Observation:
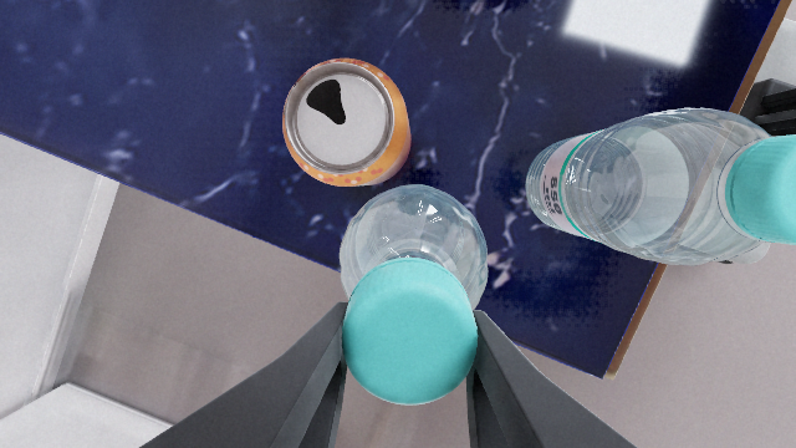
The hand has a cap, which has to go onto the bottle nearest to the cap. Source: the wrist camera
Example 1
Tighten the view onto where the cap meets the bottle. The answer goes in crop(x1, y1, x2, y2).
crop(330, 200, 540, 410)
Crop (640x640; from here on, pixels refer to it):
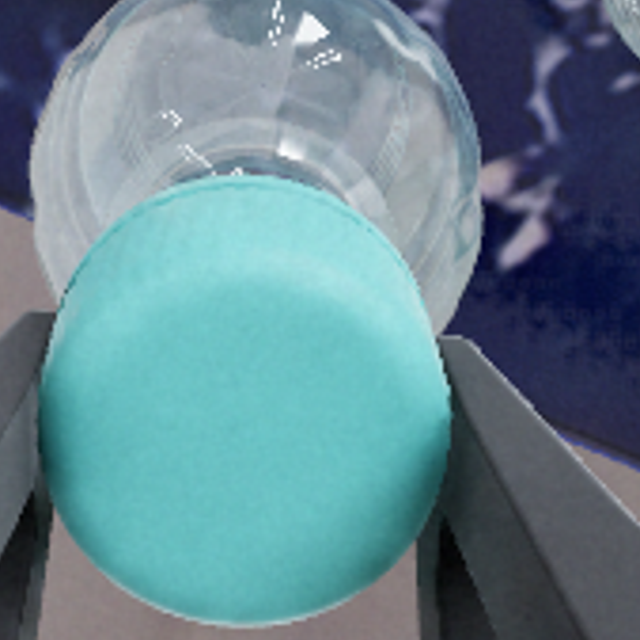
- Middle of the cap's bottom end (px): [241, 355]
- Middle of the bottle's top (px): [248, 271]
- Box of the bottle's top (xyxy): [96, 118, 402, 420]
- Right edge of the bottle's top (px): [402, 272]
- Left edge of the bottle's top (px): [95, 269]
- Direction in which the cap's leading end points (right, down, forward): [0.02, -0.20, 0.98]
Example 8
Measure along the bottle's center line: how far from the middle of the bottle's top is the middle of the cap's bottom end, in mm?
Unclear from nearly end-on: roughly 25 to 40 mm. A look from the side would help.
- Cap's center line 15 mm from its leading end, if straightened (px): [236, 416]
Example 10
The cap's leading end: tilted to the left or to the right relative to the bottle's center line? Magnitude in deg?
Left, 2°
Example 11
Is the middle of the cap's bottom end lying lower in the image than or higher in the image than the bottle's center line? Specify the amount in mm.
0.0 mm
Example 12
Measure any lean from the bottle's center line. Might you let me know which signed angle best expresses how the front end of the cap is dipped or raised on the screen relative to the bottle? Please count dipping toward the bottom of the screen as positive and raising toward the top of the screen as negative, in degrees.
-7°
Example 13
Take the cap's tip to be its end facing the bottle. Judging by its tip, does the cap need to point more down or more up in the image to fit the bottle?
down
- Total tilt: 7°
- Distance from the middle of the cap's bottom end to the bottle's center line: 0.0 mm
